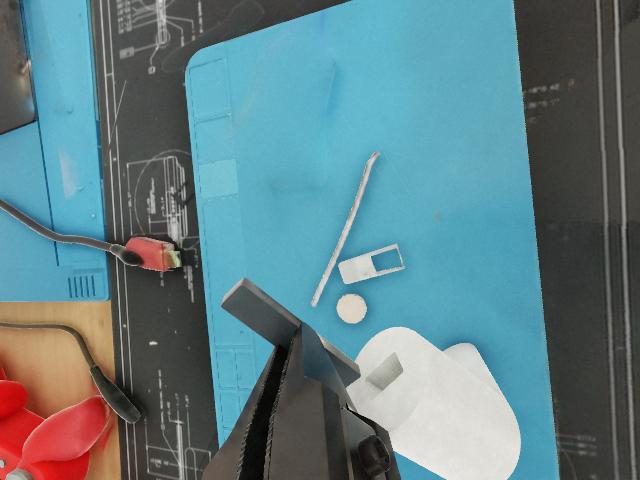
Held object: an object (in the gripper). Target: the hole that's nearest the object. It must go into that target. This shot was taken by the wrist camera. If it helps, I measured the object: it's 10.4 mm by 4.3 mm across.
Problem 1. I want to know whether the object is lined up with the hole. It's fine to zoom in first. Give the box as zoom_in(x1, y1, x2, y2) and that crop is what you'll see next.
zoom_in(250, 230, 450, 430)
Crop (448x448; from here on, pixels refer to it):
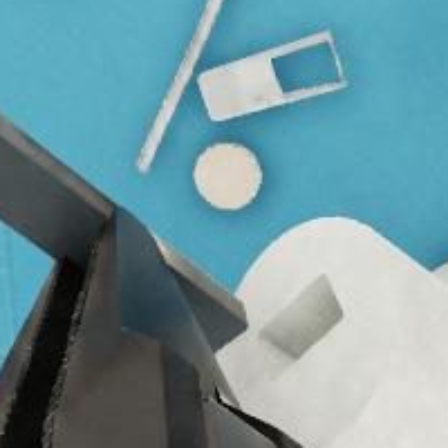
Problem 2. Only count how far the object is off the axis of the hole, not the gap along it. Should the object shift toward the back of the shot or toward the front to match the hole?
Toward the front
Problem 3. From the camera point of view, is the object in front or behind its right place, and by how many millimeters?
Behind, 5 mm
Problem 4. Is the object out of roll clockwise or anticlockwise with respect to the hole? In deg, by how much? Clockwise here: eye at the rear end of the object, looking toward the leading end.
Clockwise, 4°
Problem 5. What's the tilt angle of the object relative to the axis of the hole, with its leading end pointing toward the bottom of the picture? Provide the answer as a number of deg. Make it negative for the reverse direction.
4
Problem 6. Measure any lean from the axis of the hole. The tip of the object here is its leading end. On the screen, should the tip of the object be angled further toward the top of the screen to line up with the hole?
Yes
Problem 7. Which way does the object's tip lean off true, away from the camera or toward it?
Away
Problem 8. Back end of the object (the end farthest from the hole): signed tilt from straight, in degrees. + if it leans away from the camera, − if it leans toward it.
-3°
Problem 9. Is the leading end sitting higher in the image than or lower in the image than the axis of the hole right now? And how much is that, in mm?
Lower, 7 mm
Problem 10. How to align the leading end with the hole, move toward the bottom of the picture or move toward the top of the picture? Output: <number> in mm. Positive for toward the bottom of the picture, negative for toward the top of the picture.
-7
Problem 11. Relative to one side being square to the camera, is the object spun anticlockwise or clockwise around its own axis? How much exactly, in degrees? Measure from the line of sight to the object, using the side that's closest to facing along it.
Clockwise, 34°
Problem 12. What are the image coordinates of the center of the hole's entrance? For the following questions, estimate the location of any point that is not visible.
(298, 326)
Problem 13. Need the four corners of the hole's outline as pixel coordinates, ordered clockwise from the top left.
(256, 334), (324, 270), (345, 316), (270, 384)
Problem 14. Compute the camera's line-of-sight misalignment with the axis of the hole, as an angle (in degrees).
50°
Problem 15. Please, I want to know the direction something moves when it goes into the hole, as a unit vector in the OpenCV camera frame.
[0.76, 0.58, 0.30]
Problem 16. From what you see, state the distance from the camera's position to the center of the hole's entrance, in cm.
10.9 cm
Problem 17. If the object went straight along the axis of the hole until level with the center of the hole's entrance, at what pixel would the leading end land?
(259, 357)
